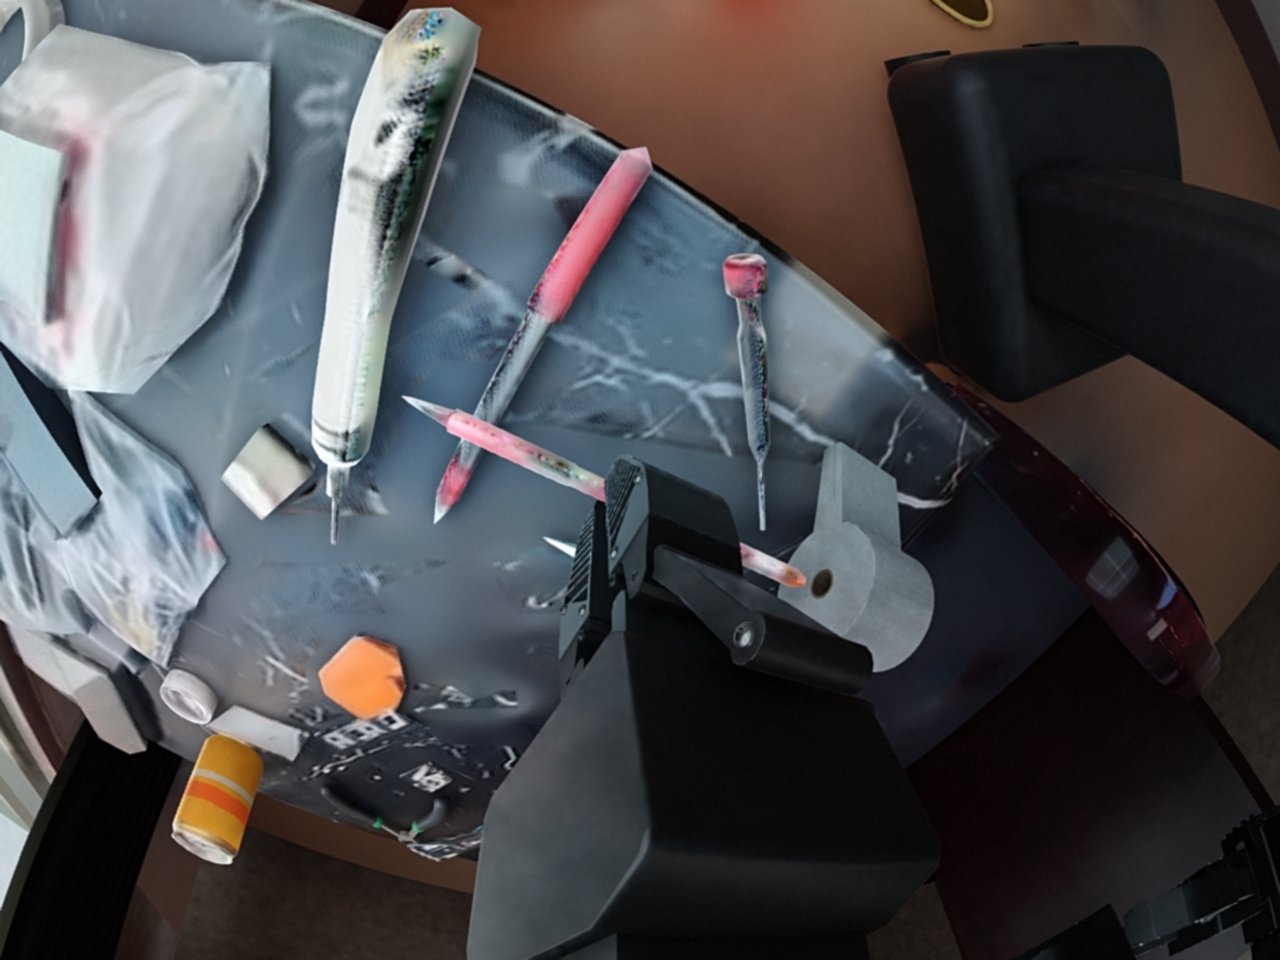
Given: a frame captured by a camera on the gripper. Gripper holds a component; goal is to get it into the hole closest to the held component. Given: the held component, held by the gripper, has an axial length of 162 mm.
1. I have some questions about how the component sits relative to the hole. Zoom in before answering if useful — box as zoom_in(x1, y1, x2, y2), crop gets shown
zoom_in(770, 530, 880, 640)
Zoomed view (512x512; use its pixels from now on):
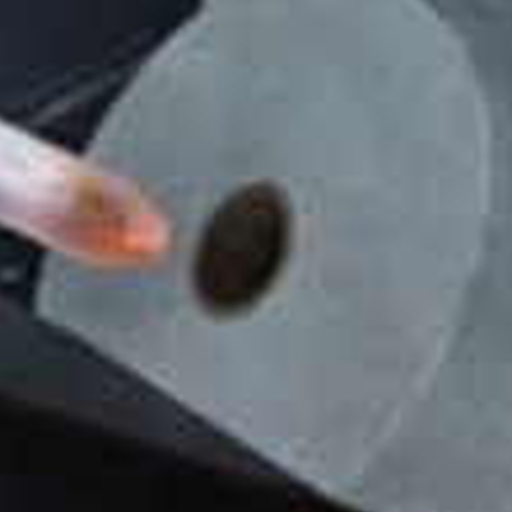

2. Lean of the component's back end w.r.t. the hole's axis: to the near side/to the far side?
far side

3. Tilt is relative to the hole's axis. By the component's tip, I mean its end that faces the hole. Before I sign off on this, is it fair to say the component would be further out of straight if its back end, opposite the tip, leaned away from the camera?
Yes

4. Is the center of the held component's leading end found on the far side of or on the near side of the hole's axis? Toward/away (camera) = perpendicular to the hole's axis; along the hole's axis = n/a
far side

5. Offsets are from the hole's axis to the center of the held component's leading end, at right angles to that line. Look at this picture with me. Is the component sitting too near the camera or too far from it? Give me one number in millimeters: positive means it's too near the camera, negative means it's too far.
-3.4 mm

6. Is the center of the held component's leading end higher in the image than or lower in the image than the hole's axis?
lower

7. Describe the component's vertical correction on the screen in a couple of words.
Move it up

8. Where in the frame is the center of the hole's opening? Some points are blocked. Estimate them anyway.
(241,249)

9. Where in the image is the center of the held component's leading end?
(154,242)

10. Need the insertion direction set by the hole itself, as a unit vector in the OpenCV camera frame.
[0.85, 0.41, 0.34]

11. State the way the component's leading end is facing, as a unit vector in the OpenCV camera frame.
[0.89, 0.42, 0.17]

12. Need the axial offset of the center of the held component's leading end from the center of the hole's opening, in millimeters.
6.2

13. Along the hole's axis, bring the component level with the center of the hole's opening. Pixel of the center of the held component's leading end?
(205,265)
